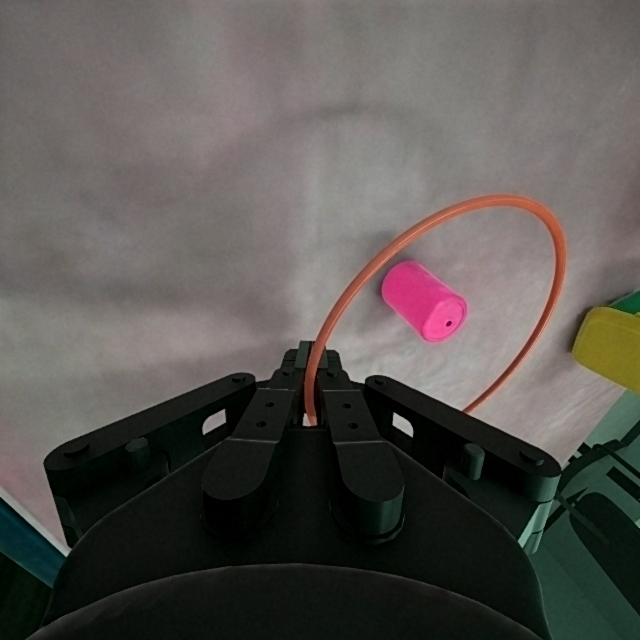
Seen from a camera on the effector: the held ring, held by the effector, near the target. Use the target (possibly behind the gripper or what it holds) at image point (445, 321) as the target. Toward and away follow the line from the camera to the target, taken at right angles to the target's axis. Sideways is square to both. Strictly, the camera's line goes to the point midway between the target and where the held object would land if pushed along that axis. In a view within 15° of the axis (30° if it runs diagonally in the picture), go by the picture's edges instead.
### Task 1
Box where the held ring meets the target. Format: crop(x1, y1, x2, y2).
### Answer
crop(250, 130, 640, 520)
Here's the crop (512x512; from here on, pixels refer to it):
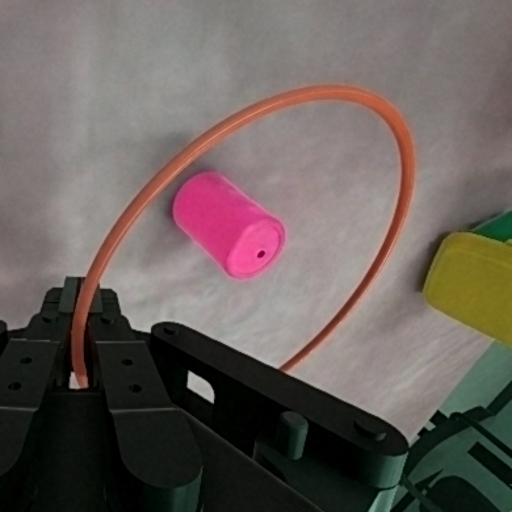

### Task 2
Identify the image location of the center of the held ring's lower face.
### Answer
(250, 291)

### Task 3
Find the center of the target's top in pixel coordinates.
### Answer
(256, 250)

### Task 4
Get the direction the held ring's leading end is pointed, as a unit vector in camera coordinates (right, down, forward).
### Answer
[-0.37, -0.51, 0.78]

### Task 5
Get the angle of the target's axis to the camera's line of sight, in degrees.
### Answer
53.0

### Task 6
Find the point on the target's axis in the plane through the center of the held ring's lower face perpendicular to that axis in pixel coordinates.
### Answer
(273, 263)

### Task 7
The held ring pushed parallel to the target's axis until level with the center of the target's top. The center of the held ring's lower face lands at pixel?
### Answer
(235, 277)

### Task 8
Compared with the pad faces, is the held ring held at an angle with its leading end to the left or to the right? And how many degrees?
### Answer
Unclear from this view: somewhere between 38.0 deg left and 8.0 deg left. A closer look or another angle would help.

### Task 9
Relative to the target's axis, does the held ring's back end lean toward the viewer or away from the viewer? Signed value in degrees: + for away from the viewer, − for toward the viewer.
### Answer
3.2

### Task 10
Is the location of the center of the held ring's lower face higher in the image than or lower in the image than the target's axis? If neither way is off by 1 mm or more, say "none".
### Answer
lower

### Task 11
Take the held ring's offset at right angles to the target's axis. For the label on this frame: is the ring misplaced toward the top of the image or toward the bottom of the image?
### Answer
Bottom
